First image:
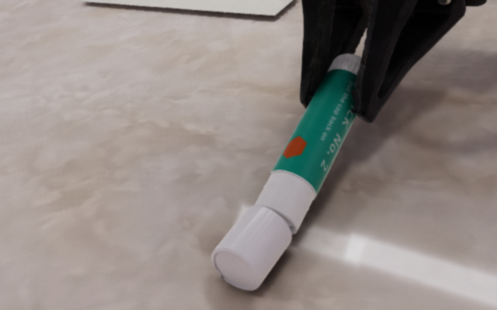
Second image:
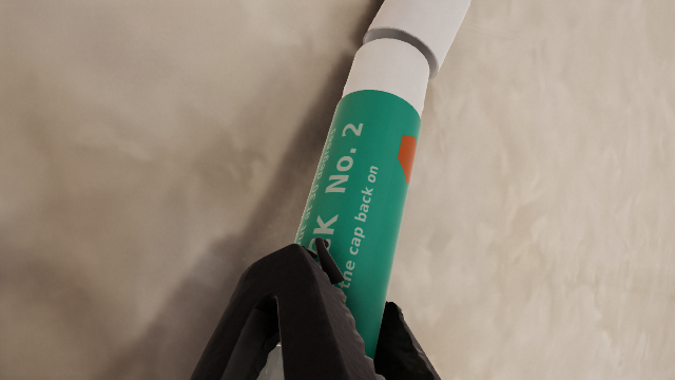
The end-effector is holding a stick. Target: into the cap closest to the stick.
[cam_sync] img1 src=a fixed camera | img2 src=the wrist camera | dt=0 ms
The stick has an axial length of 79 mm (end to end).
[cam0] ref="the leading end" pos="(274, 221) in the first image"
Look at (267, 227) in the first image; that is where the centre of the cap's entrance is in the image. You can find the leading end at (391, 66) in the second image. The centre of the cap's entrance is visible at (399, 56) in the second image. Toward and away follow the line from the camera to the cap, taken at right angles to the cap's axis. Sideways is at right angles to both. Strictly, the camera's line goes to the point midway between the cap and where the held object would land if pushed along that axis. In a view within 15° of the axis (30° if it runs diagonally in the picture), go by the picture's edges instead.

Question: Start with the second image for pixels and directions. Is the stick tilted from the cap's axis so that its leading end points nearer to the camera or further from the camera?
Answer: further
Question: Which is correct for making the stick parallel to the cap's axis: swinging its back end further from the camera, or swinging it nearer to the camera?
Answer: further
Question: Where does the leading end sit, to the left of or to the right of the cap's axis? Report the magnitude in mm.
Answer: 0.6 mm left
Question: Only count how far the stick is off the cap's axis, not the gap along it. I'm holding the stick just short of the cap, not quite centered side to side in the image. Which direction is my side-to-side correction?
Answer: Rightward.
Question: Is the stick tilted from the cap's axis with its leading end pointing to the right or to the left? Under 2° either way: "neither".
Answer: left
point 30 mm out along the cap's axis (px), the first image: (305, 176)
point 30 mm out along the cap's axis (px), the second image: (344, 161)
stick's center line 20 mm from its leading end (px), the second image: (374, 134)
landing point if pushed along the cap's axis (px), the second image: (397, 54)
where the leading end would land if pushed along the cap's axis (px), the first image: (269, 228)
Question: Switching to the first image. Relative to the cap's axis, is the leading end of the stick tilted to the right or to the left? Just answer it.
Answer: right
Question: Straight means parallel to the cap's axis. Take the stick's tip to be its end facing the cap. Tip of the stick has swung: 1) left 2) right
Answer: 2
